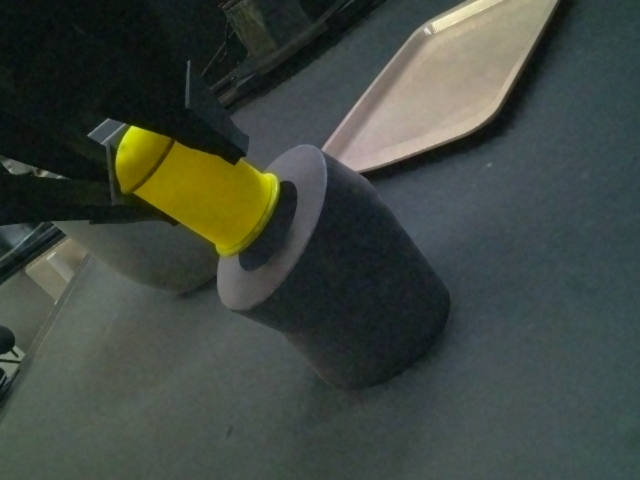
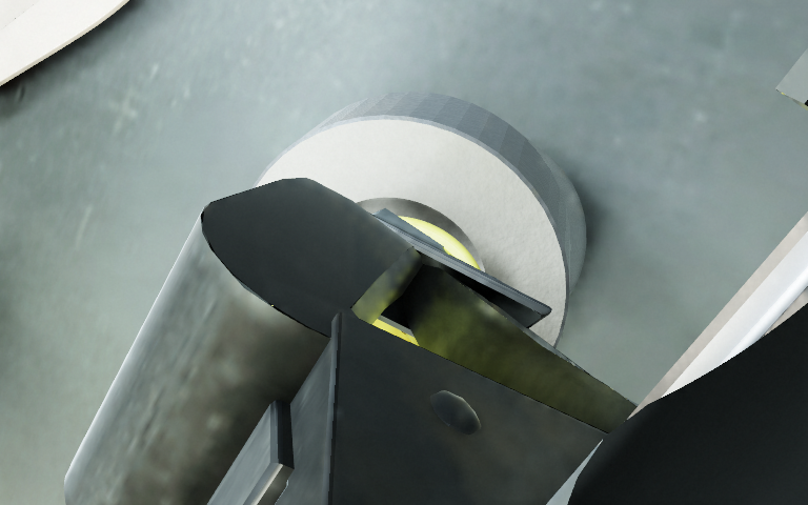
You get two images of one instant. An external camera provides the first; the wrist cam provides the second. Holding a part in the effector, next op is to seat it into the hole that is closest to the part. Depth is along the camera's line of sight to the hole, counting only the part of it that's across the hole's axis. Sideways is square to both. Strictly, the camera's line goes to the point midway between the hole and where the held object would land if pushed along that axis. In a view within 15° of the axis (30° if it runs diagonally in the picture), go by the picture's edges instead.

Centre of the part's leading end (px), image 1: (248, 215)
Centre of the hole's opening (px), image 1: (266, 225)
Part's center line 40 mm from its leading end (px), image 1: (153, 151)
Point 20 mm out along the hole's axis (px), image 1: (220, 201)
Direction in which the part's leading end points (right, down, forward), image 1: [0.72, 0.50, 0.49]
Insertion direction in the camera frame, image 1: [0.77, 0.41, 0.49]
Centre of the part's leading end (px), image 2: (398, 305)
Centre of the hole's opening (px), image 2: (393, 286)
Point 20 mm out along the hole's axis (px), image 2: (368, 334)
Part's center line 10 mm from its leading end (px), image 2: (385, 325)
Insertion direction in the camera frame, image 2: [0.20, -0.37, 0.91]
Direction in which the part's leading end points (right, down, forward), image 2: [0.21, -0.28, 0.94]
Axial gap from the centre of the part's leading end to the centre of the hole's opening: 9.2 mm
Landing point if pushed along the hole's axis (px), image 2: (408, 285)
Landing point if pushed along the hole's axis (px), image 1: (269, 226)

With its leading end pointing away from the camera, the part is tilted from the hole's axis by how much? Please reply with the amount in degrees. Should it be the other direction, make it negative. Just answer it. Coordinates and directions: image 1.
0

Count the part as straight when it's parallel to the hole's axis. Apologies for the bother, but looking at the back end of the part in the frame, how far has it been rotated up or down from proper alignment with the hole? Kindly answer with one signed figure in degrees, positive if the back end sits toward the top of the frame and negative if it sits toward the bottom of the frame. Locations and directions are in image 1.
+6°

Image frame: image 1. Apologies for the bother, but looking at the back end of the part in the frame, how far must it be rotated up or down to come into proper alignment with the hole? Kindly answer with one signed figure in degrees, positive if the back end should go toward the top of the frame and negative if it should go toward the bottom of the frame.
-6°

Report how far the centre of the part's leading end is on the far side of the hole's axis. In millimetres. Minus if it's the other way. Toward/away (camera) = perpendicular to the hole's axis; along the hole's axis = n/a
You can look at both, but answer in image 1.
-2.9

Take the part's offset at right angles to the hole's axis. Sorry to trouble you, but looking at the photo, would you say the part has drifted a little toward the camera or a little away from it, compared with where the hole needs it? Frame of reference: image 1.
toward

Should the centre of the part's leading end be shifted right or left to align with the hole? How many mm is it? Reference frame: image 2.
Left, 2.4 mm
